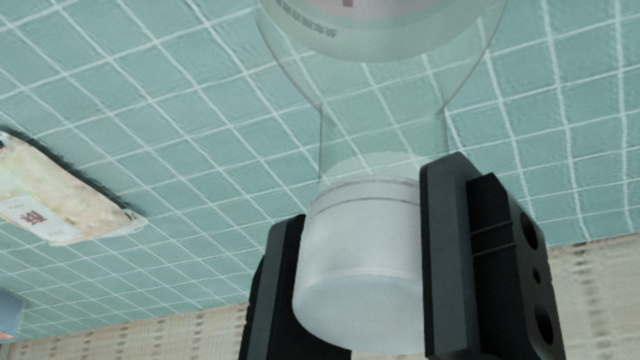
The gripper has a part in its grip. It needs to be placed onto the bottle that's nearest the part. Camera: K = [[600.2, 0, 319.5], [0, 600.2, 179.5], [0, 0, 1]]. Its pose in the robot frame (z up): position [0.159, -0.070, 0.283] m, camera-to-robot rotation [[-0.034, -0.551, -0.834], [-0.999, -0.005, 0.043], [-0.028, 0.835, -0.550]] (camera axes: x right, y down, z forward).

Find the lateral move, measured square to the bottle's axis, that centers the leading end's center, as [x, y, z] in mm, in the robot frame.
[5.7, -0.2, 0.0]
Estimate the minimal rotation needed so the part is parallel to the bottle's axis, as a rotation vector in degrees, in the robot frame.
[5, -6, 0]
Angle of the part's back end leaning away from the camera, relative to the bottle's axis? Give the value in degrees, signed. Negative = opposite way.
-6
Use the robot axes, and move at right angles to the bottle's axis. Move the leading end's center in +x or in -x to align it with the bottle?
+x
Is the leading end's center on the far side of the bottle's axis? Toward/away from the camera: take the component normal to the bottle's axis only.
yes
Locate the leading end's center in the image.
(383, 223)
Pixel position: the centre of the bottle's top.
(384, 190)
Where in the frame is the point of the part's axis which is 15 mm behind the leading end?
(378, 290)
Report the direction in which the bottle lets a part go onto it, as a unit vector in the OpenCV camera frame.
[0.03, -0.83, 0.55]
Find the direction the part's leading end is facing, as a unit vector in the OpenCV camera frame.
[0.12, -0.77, 0.63]
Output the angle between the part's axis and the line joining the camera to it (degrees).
54
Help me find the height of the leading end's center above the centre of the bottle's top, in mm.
4
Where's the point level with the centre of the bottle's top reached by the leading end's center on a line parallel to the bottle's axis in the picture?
(382, 205)
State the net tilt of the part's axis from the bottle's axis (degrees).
8
